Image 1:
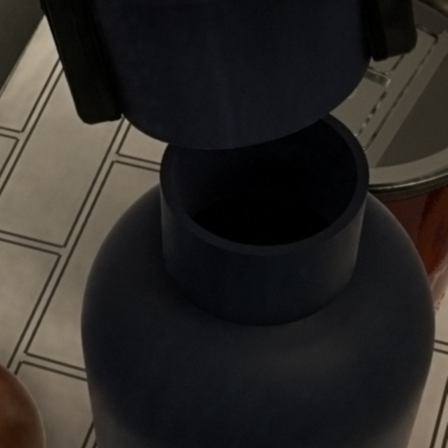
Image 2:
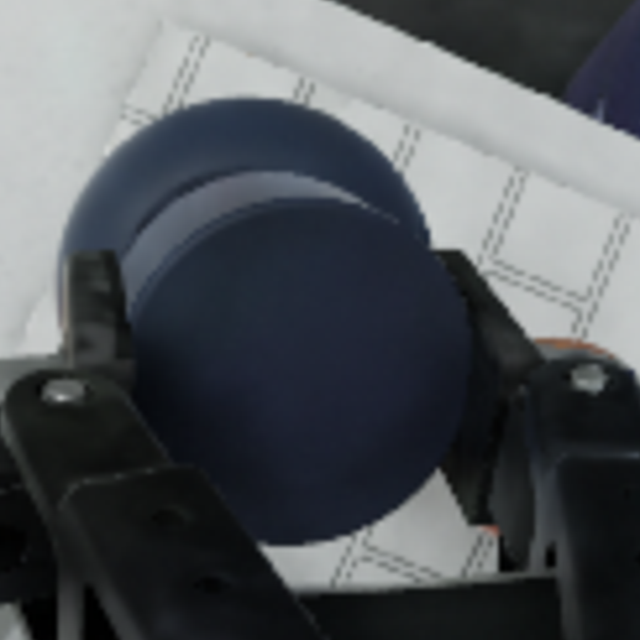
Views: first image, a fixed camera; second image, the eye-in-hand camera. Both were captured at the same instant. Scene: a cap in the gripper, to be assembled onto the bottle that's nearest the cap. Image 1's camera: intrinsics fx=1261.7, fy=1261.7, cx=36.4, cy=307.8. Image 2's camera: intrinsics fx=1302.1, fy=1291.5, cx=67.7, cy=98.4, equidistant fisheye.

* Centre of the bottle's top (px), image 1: (263, 172)
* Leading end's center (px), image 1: (240, 68)
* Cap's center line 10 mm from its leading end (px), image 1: (230, 17)
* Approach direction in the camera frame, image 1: [0.11, 0.56, 0.82]
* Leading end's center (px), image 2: (263, 326)
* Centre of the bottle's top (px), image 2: (238, 287)
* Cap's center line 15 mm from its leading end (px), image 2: (281, 352)
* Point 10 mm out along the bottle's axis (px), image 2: (237, 288)
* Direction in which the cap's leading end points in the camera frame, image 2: [-0.01, -0.05, 1.00]
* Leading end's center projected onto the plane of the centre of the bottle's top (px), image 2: (264, 320)
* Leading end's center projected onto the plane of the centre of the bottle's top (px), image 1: (237, 152)

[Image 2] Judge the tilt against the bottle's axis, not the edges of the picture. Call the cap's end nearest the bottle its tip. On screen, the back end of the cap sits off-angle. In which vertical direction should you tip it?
Up

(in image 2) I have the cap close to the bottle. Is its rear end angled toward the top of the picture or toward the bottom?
Bottom

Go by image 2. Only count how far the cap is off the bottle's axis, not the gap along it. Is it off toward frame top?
No

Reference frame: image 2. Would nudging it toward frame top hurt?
No

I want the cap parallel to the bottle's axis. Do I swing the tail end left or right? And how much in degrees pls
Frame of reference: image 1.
11 degrees right

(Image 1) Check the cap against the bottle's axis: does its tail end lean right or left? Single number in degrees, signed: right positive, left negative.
-11

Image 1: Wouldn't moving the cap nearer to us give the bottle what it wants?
Yes

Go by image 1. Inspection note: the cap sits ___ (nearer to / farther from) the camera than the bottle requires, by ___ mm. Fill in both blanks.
Farther from, 4.3 mm

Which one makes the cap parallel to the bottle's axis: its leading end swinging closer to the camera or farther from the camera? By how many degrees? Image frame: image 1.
9 degrees farther

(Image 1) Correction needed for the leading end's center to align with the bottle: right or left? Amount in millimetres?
4.6 mm right
